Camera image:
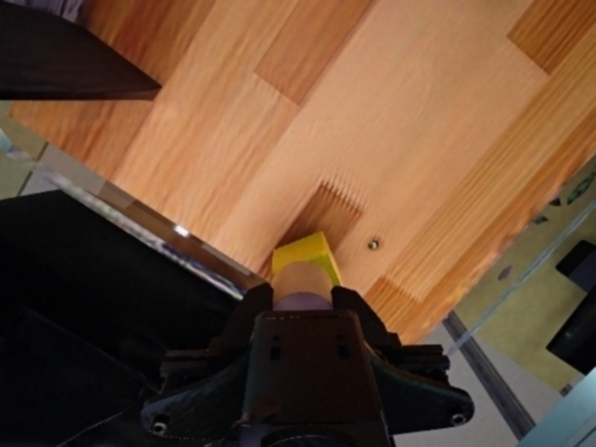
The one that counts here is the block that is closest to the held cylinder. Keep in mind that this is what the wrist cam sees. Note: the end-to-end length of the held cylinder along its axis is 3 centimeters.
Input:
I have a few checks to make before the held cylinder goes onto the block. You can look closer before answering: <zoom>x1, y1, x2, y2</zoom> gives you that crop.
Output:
<zoom>210, 200, 360, 350</zoom>
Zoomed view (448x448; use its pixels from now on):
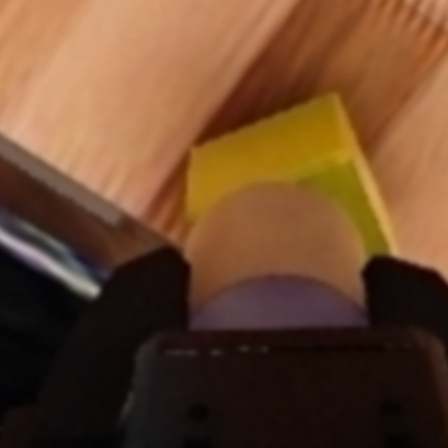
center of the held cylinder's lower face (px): (274, 260)
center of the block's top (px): (297, 253)
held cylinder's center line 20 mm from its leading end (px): (277, 327)
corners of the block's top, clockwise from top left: (182, 215), (348, 150), (408, 290), (248, 351)
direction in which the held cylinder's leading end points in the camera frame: [-0.01, -0.35, 0.94]
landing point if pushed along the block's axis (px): (272, 243)
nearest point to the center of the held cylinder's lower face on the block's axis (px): (299, 270)
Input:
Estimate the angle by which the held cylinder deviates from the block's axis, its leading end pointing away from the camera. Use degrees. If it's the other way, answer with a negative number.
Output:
-2
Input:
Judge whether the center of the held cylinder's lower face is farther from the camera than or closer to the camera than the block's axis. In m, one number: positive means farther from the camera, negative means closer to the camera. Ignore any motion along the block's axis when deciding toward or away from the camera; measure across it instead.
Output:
-0.002
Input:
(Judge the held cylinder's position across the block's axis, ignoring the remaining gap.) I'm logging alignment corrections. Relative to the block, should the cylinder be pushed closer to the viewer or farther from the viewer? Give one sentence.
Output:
It should be pushed farther from the viewer.
